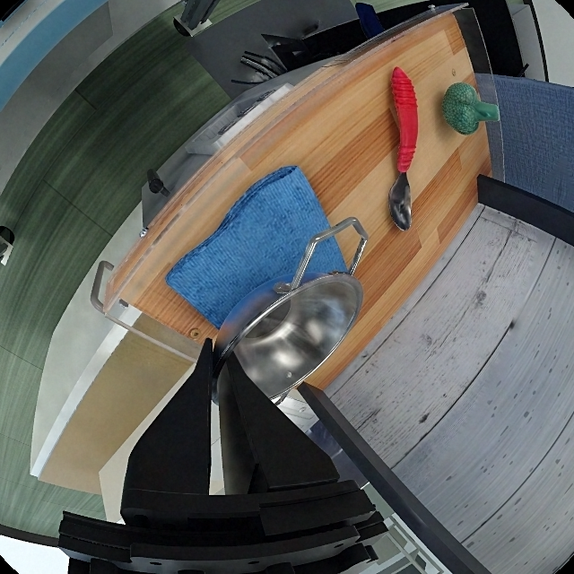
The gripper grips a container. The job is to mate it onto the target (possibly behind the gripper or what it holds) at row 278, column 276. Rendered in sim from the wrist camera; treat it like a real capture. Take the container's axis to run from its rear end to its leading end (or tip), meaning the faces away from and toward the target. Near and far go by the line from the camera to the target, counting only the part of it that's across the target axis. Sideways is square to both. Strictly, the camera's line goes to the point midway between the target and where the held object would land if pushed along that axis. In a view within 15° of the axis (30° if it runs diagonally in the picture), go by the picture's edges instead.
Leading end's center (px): [265, 315]
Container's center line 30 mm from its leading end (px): [296, 353]
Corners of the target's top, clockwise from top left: [159, 281], [298, 162], [355, 277], [260, 363]
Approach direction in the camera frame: [-0.49, -0.46, 0.75]
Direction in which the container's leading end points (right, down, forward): [-0.57, -0.60, 0.56]
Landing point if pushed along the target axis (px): [247, 293]
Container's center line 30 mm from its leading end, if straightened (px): [291, 348]
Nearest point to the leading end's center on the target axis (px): [297, 298]
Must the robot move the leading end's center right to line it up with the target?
Yes
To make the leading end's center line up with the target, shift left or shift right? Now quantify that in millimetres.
Right, 20.4 mm
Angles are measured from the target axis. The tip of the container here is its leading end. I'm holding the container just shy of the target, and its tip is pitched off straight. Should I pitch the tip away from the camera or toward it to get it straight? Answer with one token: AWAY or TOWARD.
AWAY
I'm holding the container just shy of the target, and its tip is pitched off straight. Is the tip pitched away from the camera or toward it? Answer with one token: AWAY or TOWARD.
TOWARD
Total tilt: 14°
